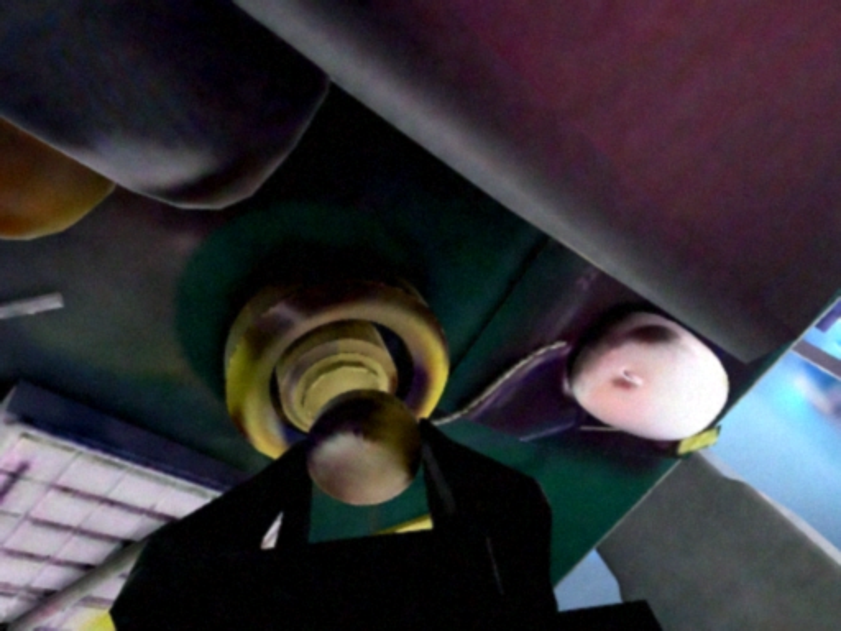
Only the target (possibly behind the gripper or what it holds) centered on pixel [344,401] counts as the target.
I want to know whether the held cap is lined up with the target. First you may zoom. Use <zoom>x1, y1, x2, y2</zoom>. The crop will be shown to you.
<zoom>190, 280, 460, 550</zoom>
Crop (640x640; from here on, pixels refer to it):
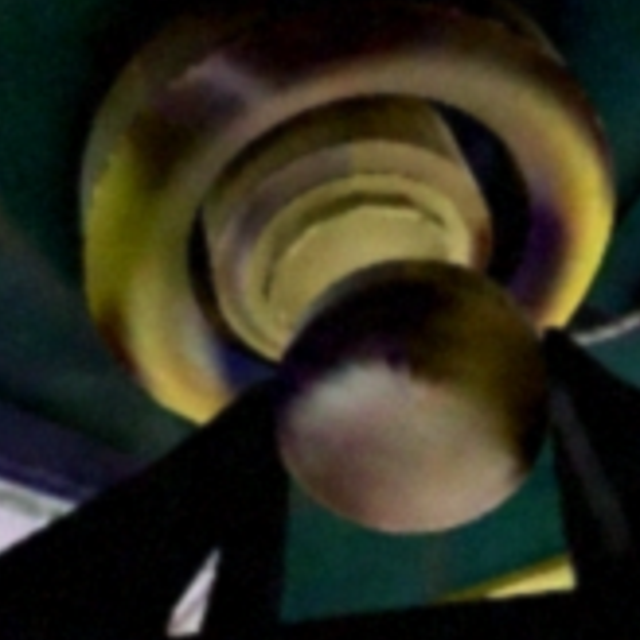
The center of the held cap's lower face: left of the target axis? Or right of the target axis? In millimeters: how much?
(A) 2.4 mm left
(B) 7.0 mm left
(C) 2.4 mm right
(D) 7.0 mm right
C
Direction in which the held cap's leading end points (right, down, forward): [-0.08, -0.24, 0.97]
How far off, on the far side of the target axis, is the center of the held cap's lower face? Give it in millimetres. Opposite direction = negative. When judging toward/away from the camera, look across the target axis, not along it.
-6.6
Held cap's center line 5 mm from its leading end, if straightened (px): (422, 404)
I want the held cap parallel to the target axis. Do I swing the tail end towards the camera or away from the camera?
Away
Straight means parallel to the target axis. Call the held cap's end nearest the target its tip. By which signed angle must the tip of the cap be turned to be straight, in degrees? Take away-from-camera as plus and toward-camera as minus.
-18.3°
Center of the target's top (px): (366, 287)
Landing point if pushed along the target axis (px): (370, 254)
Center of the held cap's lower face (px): (414, 382)
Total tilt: 20.9°
